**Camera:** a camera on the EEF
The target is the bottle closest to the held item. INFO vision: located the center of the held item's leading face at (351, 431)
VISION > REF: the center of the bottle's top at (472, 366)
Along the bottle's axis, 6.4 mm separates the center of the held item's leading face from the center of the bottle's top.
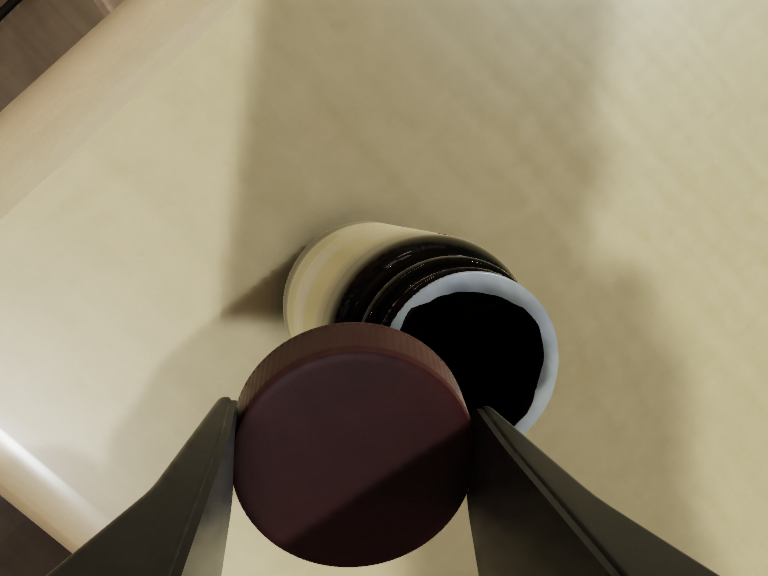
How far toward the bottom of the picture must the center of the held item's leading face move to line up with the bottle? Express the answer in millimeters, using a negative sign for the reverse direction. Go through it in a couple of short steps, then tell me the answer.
Leading end at (351, 431), bottle at (472, 366)
Gap along the axis ≈ 6.4 mm
Pushed straight on, it lands at (343, 420)
Its miss has a component of 45.4 px toward the bottom of the picture
Scale that way ≈ 5.27 px/mm
Offset = 45.4 / 5.27 = 8.6 mm
=> -8.6
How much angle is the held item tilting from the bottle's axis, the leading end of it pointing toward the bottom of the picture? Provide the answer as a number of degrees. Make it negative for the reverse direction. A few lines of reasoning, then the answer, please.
Leading end at (351, 431)
10 mm back along its center line: (354, 459)
If it were straight, that would be at (364, 448)
The difference has a component of 10.8 px toward the bottom of the picture
At about 5.93 px/mm, that's 10.8 / 5.93 = 1.8 mm
Its tail end leans asin(1.8 / 10) = 10° that way, so its leading end points toward the top of the picture
=> -10
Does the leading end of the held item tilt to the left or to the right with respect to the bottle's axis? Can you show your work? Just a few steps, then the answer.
Leading end at (351, 431)
10 mm back along its center line: (354, 459)
If it were straight, that would be at (364, 448)
The difference has a component of 9.8 px to the left
At about 5.99 px/mm, that's 9.8 / 5.99 = 1.6 mm
Its tail end leans asin(1.6 / 10) = 9° that way, so its leading end points to the right
=> Right
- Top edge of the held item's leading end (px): (351, 321)
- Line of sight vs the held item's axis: 28 deg
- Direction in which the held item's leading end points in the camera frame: [-0.10, -0.30, 0.95]
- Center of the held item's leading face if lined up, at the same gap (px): (485, 374)
